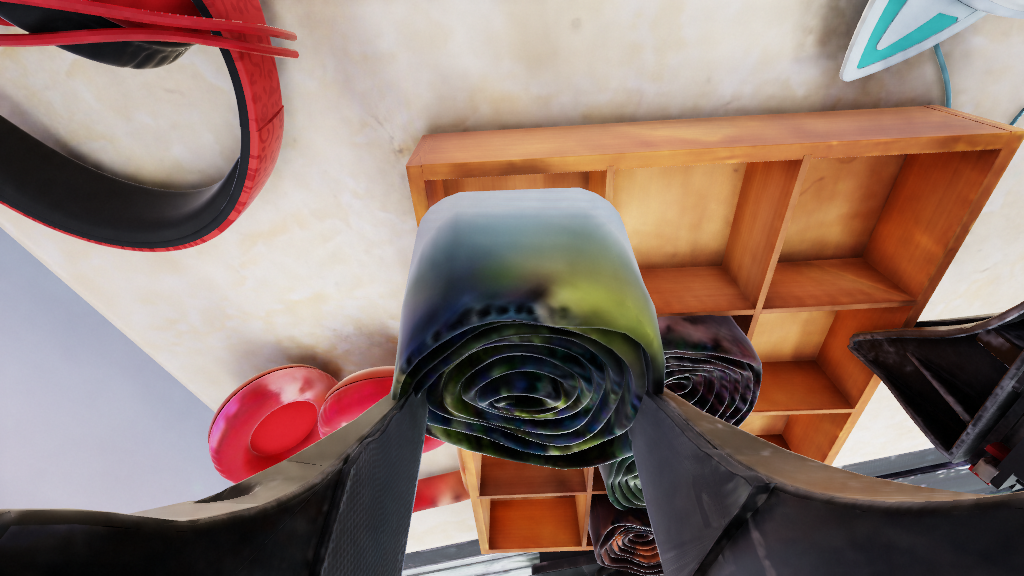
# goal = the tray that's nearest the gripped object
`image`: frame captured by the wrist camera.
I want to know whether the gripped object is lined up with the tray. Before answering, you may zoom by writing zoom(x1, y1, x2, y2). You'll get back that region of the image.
zoom(310, 0, 870, 560)
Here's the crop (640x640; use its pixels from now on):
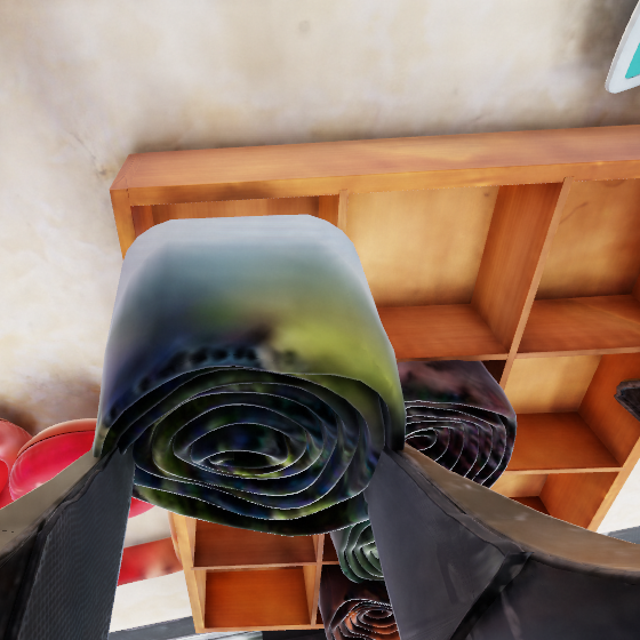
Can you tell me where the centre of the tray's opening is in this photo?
(239, 291)
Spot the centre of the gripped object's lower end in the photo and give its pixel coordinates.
(241, 312)
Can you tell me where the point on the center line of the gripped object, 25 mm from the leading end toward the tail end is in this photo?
(242, 365)
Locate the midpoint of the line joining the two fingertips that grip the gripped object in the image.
(246, 429)
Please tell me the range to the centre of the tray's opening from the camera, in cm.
21.7 cm
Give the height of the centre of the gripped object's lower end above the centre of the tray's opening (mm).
37.4
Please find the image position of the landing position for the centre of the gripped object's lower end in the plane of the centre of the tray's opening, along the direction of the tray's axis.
(239, 264)
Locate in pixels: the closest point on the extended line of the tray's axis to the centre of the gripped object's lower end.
(241, 343)
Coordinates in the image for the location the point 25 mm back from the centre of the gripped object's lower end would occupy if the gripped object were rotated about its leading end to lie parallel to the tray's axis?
(243, 355)
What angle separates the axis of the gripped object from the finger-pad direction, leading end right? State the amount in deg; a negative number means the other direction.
1
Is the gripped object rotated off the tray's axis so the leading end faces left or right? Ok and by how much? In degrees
1 degree right
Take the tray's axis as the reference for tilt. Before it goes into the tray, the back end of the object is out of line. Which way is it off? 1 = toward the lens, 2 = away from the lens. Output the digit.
2
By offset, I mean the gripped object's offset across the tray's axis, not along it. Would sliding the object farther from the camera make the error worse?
No
